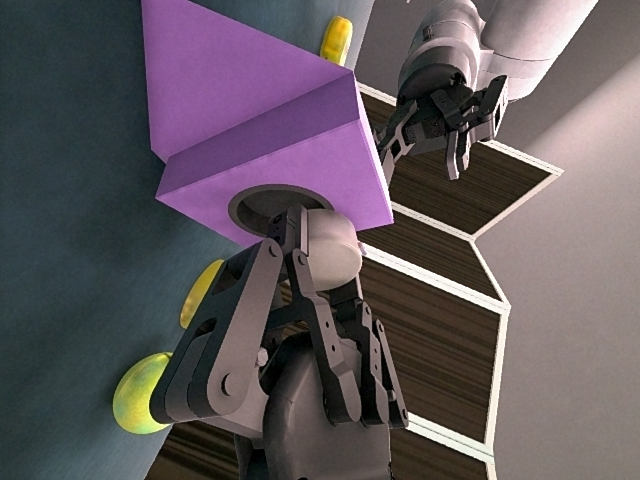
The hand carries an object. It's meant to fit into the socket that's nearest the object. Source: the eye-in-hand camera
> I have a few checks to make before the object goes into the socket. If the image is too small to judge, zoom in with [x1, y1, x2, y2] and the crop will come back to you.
[190, 120, 440, 370]
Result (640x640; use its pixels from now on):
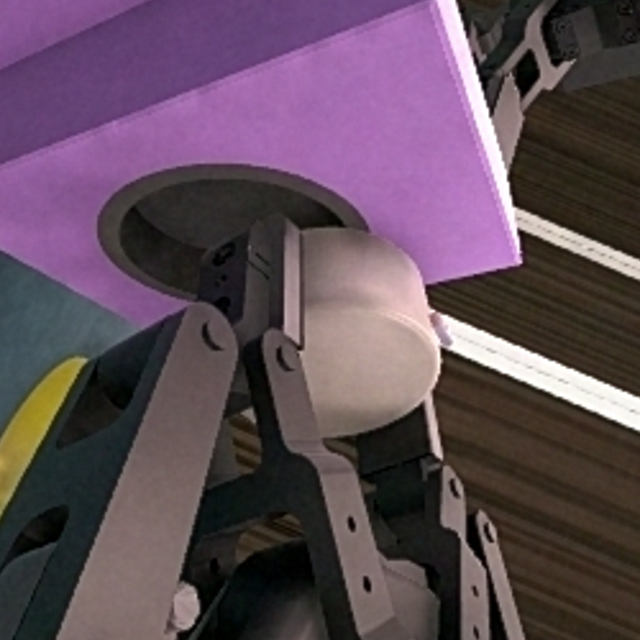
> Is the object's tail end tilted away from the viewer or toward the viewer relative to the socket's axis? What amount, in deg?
toward, 17°
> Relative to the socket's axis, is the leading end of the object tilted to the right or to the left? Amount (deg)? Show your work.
Leading end at (324,303)
20 mm back along its center line: (330,360)
If it were straight, that would be at (326,371)
The difference has a component of 2.4 px to the right
At about 3.88 px/mm, that's 2.4 / 3.88 = 0.6 mm
Its tail end leans asin(0.6 / 20) = 2° that way, so its leading end points to the left
=> left, 2°
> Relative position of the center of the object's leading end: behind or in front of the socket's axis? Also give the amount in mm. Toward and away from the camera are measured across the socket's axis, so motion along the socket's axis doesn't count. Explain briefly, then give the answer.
Leading end at (324,303), socket at (238,250)
Gap along the axis ≈ 8.0 mm
Pushed straight in, it lands at (324,277)
Its miss has a component of 25.8 px away from the viewer
Scale that way ≈ 1.86 px/mm
Offset = 25.8 / 1.86 = 13.9 mm
=> behind, 13.9 mm
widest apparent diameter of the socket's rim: 234 px
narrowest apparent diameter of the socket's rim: 121 px
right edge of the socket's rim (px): (351,252)
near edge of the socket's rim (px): (230,178)
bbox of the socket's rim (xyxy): [118, 178, 351, 300]
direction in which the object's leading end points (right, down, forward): [-0.08, -0.73, 0.68]
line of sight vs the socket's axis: 59°
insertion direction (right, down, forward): [-0.02, -0.90, 0.44]
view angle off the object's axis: 47°
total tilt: 17°
